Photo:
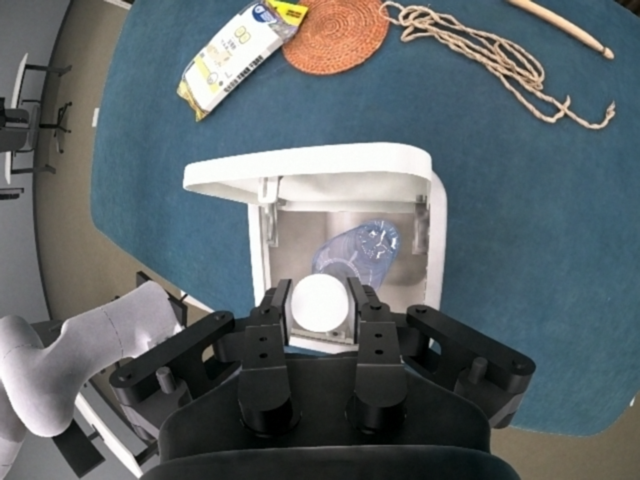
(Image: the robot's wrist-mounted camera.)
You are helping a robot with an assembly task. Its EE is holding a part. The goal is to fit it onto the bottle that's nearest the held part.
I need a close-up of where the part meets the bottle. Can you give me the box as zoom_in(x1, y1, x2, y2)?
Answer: zoom_in(270, 220, 400, 350)
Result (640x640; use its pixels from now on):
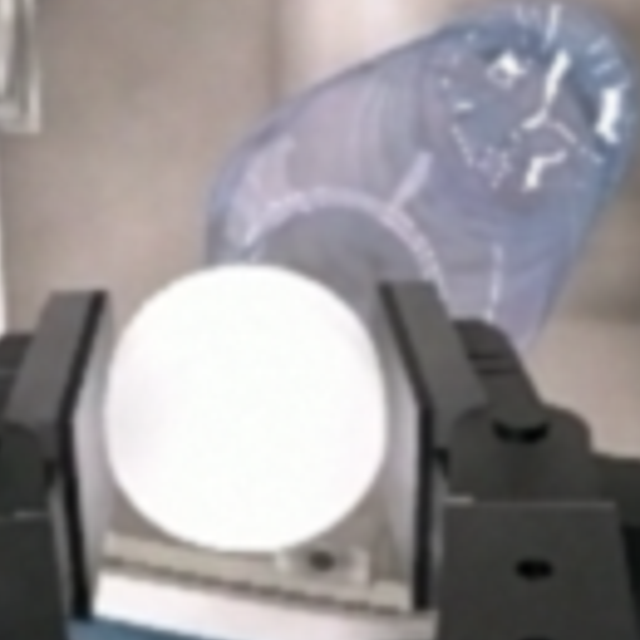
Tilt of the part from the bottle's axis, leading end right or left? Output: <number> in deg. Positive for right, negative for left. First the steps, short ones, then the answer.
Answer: Leading end at x=245, y=393
10 mm back along its center line: x=246, y=430
If it were straight, that would be at x=211, y=426
The difference has a component of 33.0 px right
At about 8.68 px/mm, that's 33.0 / 8.68 = 3.8 mm
Its rear end leans asin(3.8 / 10) = 22° that way, so its leading end points left
=> -22
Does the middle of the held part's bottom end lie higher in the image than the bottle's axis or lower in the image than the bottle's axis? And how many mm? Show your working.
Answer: Leading end at x=245, y=393, bottle at x=336, y=294
Gap along the axis ≈ 35.3 mm
Pushed straight on, it lands at x=339, y=298
Its miss has a component of 3.4 px down in the image
Scale that way ≈ 6.83 px/mm
Offset = 3.4 / 6.83 = 0.5 mm
=> Lower, 0.5 mm
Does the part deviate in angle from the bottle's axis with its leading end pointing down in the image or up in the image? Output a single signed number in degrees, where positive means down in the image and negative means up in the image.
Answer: -1
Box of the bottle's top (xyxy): [233, 186, 444, 397]
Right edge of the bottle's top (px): x=445, y=307
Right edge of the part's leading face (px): x=382, y=390
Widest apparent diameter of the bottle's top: 223 px
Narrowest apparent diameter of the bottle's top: 200 px
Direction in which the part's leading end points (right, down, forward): [-0.01, -0.21, 0.98]
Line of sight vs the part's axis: 24°
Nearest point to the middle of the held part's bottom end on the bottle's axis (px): x=241, y=388
